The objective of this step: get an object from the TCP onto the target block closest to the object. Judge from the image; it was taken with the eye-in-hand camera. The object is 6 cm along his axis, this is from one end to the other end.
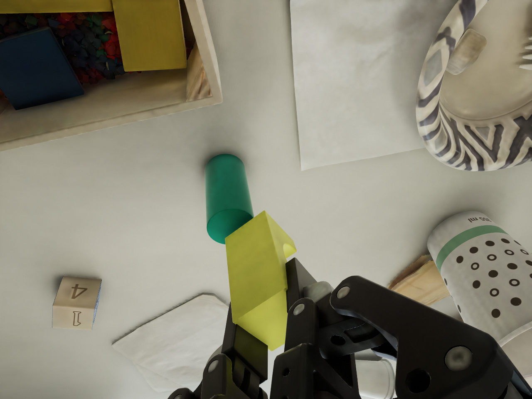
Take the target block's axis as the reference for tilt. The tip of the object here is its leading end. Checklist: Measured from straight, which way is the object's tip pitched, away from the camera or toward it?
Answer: The tip is pitched 7° away from the camera.

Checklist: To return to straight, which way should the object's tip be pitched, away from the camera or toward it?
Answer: The tip should be pitched 7° toward the camera.

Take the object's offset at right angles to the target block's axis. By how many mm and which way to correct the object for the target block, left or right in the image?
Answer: 15.2 mm left

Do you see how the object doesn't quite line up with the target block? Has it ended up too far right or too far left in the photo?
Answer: It's ended up too far right.

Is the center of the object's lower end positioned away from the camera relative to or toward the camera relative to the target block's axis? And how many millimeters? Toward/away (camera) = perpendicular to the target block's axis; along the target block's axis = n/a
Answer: Away, 5.2 mm

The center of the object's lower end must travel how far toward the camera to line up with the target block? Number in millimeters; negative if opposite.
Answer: +5.2

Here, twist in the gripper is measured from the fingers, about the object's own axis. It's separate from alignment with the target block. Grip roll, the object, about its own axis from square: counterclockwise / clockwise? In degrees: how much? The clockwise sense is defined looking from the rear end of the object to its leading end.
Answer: Clockwise, 2°

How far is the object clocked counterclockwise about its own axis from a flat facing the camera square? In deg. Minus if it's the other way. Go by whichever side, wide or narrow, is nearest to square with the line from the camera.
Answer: +27

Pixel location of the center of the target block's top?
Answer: x=231, y=227

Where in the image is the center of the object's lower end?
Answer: x=259, y=239

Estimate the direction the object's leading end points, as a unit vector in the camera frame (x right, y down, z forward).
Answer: [-0.15, -0.51, 0.85]

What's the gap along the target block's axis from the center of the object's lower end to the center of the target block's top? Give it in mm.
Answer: 8.0 mm

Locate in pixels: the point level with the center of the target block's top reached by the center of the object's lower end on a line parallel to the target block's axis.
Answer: x=257, y=230

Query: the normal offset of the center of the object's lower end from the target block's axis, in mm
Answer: 16.1 mm
